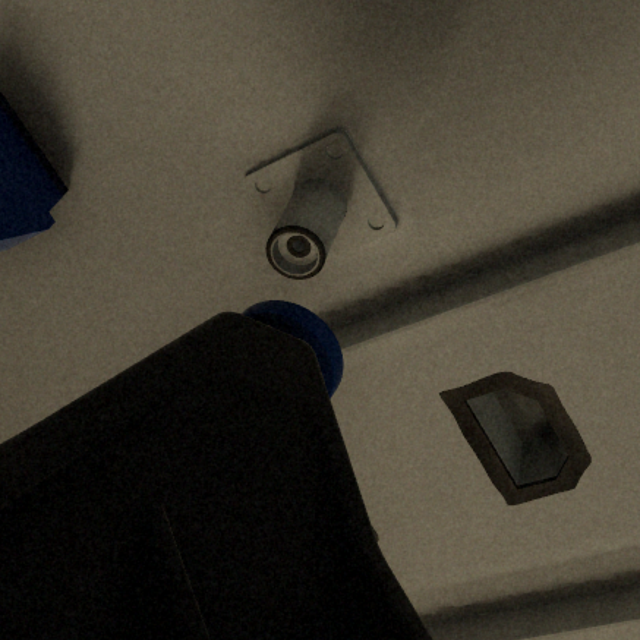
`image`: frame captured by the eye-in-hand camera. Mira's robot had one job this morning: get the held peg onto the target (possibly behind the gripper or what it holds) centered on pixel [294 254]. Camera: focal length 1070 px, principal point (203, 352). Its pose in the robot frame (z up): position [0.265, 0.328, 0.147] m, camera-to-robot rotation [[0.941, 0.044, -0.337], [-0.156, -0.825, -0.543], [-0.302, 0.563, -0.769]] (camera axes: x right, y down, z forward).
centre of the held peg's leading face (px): (286, 354)
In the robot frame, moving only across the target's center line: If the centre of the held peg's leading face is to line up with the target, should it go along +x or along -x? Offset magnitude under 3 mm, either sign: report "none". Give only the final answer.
-x
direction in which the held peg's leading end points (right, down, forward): [0.43, -0.45, 0.78]
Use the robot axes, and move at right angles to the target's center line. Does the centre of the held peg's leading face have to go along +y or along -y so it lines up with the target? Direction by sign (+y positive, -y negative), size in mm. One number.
+1.3
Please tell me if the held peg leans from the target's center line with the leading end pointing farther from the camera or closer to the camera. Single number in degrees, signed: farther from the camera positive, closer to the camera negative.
+3
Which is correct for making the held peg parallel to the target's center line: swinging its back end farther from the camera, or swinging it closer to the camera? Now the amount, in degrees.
3 degrees farther
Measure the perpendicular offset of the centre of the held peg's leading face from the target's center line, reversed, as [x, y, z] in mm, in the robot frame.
[-4.2, 1.3, 0.0]
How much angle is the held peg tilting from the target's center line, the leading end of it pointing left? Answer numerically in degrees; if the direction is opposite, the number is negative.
-10
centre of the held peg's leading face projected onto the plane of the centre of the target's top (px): (325, 263)
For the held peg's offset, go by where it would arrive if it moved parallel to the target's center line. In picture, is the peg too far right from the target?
Yes
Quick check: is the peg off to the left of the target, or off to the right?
It's off to the right.
